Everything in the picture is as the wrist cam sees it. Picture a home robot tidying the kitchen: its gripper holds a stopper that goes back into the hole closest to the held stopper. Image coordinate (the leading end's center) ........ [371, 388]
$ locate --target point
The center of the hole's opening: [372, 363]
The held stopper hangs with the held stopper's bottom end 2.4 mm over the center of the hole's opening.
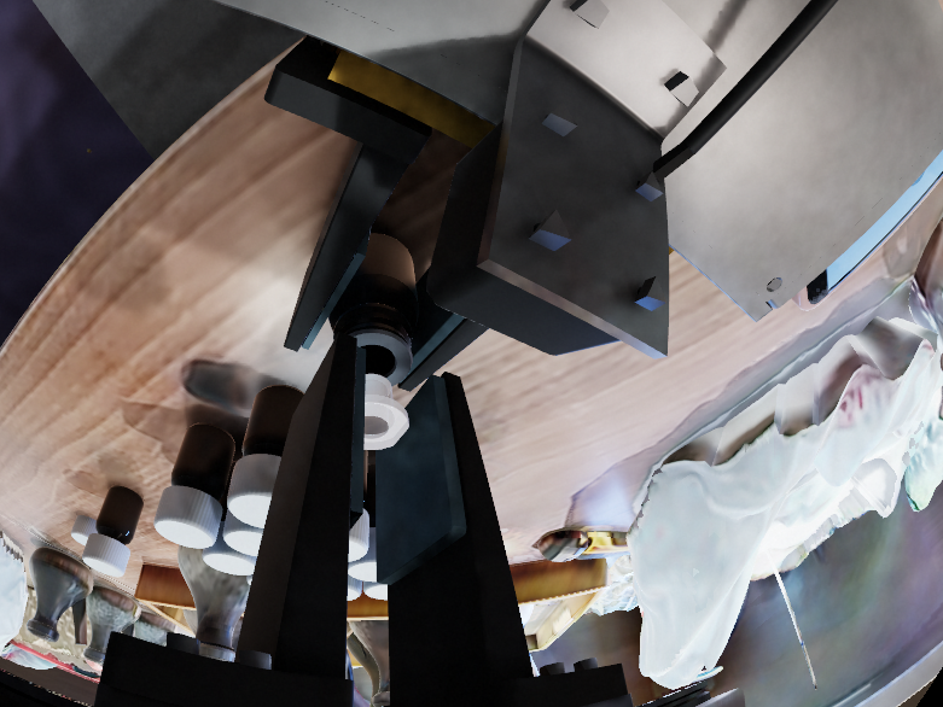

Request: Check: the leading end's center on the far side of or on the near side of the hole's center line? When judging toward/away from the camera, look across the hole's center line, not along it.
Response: Far side
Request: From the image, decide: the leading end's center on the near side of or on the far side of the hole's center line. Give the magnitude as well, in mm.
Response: 6.0 mm to the far side
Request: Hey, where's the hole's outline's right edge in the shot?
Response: [395, 363]
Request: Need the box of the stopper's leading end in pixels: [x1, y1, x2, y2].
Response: [350, 373, 392, 402]
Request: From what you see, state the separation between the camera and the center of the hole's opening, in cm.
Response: 10.7 cm
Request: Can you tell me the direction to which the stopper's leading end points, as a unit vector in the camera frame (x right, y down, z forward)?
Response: [-0.01, -0.61, 0.79]
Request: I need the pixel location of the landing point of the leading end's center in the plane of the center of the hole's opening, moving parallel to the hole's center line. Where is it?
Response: [371, 381]
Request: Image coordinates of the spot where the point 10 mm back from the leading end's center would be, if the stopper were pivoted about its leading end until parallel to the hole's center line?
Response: [370, 419]
